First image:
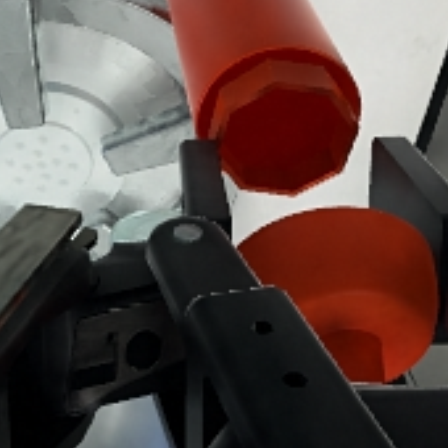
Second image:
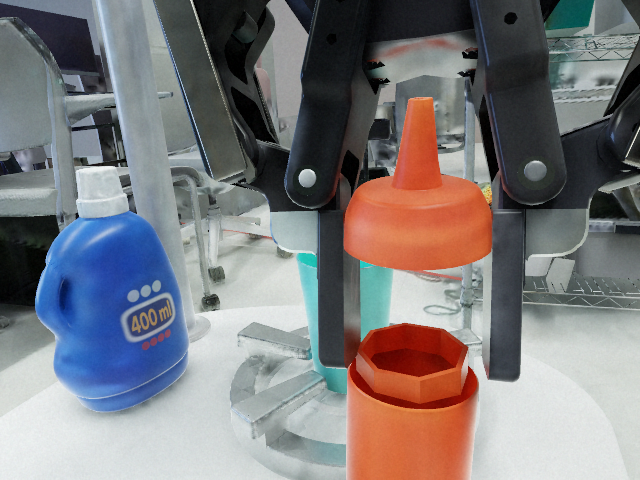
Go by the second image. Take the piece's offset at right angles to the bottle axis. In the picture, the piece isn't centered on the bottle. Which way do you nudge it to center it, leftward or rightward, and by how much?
Leftward, 1.0 mm

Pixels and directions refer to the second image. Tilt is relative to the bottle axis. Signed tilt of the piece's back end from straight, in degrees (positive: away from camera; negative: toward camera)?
-6°

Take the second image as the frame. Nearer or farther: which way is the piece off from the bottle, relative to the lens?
Nearer

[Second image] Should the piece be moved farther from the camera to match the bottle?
Yes
